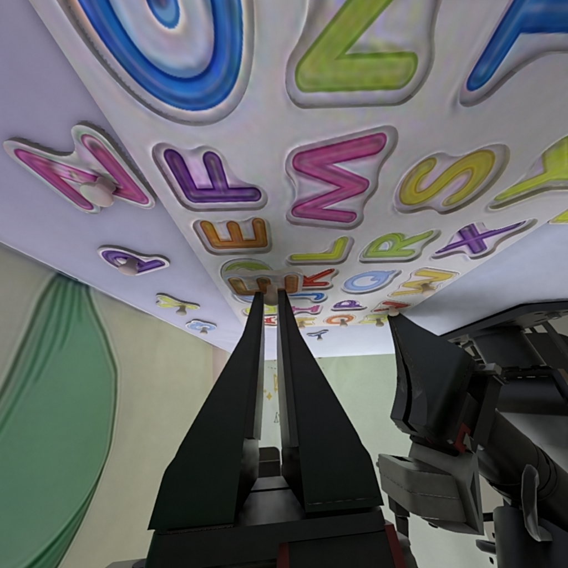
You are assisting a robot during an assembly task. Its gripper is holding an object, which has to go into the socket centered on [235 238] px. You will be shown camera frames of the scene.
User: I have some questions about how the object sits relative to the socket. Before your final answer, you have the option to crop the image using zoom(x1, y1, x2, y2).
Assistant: zoom(150, 130, 370, 350)
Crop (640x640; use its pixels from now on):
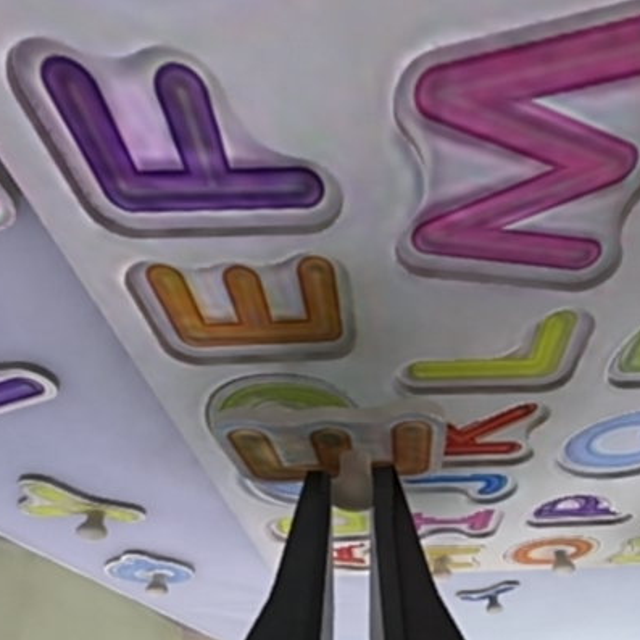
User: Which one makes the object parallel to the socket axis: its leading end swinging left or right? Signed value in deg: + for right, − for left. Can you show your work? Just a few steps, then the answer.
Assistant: Leading end at x=335, y=440
10 mm back along its center line: x=334, y=484
If it were straight, that would be at x=334, y=483
The difference has a component of 0.4 px right
At about 5.03 px/mm, that's 0.4 / 5.03 = 0.1 mm
Its back end leans asin(0.1 / 10) = 1° that way, so its leading end points left
=> 1
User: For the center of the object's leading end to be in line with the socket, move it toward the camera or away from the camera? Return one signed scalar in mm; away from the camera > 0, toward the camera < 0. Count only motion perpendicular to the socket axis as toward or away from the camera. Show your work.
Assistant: Leading end at x=335, y=440, socket at x=249, y=316
Gap along the axis ≈ 27.2 mm
Pushed straight in, it lands at x=337, y=341
Its miss has a component of 13.7 px away from the camera
Scale that way ≈ 3.07 px/mm
Offset = 13.7 / 3.07 = 4.5 mm
=> -4.5
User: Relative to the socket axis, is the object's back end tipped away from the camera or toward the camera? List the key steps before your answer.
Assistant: If it were straight, the object would be seen about 59° from end-on
It's seen about 63° from end-on
Its back end leans 63 - 59 = 4° away from the camera, so its leading end points toward the camera
=> Away
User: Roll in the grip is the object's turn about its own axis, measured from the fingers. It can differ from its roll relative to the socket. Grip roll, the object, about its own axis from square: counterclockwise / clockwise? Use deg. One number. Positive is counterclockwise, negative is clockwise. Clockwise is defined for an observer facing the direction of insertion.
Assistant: 7
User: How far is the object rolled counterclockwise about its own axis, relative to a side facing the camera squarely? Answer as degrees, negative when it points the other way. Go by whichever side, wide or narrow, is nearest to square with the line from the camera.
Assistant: 8
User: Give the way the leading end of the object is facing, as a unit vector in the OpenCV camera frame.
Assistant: [-0.03, -0.90, 0.44]
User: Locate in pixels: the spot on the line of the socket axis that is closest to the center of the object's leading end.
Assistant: x=235, y=419
